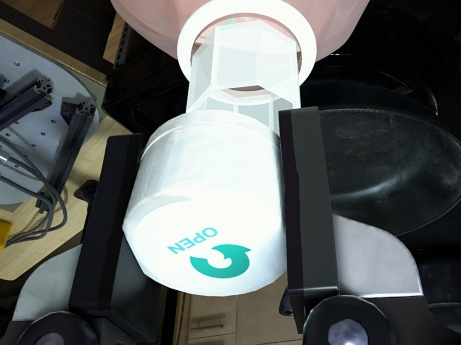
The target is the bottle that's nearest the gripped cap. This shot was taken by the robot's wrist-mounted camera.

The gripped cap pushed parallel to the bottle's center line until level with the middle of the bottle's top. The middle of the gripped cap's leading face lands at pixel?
[220, 134]
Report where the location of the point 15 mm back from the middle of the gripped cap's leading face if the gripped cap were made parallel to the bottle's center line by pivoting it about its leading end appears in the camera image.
[213, 234]
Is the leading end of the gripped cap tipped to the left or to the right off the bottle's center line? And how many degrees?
1° right
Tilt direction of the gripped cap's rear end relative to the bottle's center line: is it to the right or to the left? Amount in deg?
1° left
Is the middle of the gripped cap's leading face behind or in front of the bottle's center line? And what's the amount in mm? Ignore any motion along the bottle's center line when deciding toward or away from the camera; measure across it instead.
4.8 mm behind
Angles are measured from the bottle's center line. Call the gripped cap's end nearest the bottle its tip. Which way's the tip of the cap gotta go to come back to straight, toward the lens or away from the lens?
Toward
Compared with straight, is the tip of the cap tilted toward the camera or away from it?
The tip is tilted 14° away from the camera.
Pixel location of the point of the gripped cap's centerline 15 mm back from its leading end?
[212, 223]
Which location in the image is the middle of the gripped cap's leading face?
[217, 169]
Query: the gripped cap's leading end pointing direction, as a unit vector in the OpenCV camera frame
[0.05, -0.67, 0.74]
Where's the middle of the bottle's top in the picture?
[245, 121]
